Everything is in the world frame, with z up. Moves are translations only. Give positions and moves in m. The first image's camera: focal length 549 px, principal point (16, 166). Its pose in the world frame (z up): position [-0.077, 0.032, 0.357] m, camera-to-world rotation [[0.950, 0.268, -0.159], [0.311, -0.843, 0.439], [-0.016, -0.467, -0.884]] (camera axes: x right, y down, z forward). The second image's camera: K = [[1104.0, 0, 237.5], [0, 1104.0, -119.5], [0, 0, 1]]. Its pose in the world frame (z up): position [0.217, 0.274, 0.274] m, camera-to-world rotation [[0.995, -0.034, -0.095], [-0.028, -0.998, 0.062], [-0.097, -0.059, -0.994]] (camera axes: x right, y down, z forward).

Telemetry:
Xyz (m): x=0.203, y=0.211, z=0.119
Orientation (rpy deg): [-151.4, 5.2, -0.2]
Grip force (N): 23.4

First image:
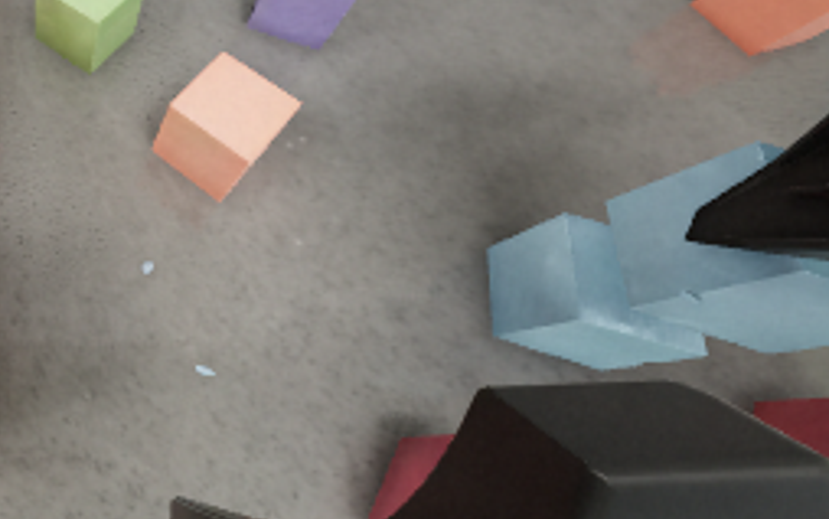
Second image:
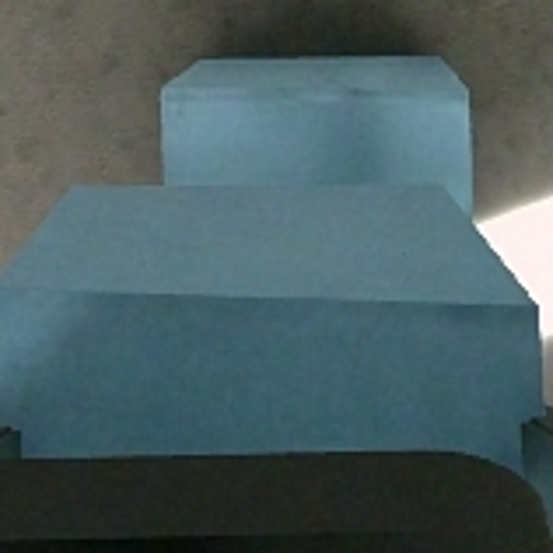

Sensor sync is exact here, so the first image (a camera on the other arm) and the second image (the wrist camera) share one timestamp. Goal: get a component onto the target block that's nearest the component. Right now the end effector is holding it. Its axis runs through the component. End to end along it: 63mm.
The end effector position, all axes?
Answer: x=0.203, y=0.211, z=0.119

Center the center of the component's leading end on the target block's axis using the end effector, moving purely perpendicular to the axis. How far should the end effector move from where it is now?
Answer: x=0.009, y=0.009, z=0.000
